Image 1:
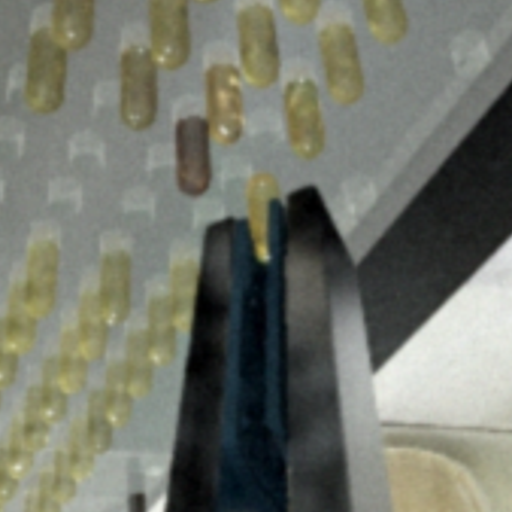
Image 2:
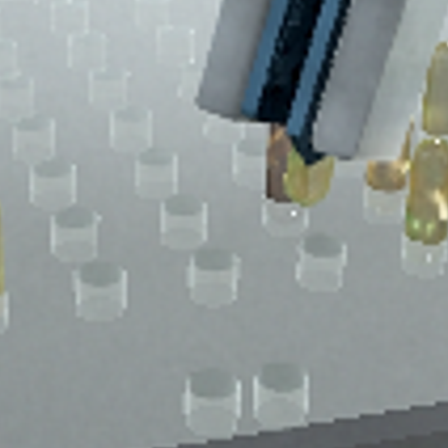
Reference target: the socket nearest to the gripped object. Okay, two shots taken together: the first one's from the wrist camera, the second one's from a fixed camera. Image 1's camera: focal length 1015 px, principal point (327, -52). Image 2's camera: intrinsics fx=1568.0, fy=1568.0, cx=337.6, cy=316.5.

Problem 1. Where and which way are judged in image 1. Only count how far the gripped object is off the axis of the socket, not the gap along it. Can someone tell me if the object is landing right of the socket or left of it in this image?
It's landing left of it.

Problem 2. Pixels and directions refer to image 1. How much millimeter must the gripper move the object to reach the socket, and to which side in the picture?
2 mm to the right

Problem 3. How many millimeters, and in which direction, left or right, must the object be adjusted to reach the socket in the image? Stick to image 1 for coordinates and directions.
2 mm, right

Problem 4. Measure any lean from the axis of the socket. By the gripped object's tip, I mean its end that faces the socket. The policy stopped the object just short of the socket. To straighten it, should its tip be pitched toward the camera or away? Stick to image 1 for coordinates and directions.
Its tip should be pitched toward the camera.

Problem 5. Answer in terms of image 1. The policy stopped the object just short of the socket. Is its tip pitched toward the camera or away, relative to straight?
Its tip is pitched away from the camera.

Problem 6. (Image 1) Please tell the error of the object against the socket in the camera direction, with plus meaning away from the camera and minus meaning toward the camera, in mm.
+2 mm

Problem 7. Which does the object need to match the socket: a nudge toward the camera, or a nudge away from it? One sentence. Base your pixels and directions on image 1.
It needs a nudge toward the camera.
